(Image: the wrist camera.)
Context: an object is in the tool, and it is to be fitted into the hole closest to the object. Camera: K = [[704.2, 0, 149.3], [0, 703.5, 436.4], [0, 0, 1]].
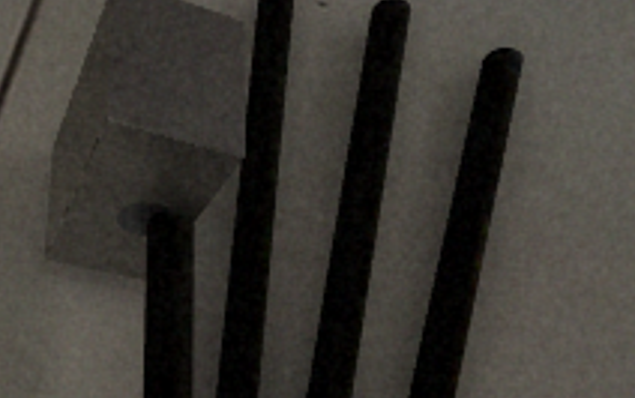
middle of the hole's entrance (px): (146, 219)
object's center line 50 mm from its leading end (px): (169, 346)
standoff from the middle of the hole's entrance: 2 mm
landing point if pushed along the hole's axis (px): (171, 219)

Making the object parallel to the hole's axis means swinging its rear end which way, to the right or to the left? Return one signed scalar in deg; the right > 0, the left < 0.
-0.4

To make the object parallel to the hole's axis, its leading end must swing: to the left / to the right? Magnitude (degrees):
right, 0.4°

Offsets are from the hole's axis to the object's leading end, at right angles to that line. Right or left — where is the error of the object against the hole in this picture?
Right
